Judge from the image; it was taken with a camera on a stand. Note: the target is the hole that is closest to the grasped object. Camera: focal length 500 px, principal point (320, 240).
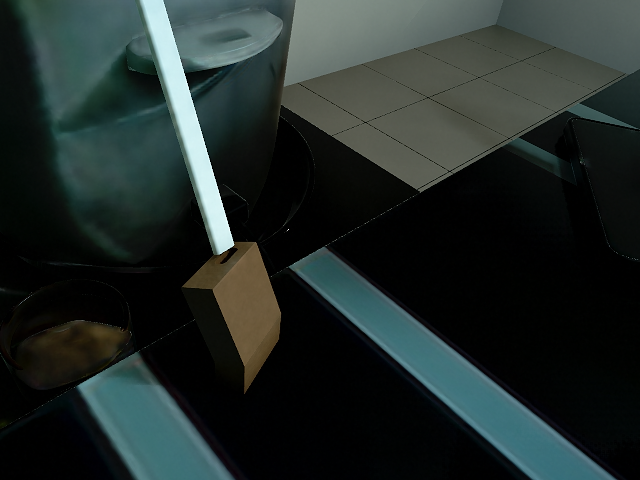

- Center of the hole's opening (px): (226, 255)
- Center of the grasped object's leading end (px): (224, 249)
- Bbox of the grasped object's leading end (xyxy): [213, 244, 234, 254]
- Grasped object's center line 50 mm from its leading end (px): (176, 92)
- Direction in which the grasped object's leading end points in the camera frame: [0.20, 0.90, 0.38]
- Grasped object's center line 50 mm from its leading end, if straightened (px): (165, 97)
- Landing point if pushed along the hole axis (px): (226, 256)

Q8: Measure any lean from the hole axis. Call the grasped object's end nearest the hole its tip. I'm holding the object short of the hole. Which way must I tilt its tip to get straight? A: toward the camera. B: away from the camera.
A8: B

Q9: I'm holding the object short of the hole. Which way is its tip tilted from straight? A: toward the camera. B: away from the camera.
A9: A

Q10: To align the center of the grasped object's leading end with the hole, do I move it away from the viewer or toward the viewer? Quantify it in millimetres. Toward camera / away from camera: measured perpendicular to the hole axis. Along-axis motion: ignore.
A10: 0 mm

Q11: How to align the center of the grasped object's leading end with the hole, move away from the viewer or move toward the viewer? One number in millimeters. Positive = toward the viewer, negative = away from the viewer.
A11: 0

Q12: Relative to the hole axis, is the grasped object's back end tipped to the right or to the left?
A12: Right

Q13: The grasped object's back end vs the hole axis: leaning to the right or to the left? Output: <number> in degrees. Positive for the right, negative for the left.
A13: 4

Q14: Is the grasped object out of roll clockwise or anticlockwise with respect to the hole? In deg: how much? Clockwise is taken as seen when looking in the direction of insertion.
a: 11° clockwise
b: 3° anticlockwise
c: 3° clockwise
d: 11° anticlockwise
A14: a

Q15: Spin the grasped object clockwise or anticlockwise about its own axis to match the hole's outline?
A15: Anticlockwise
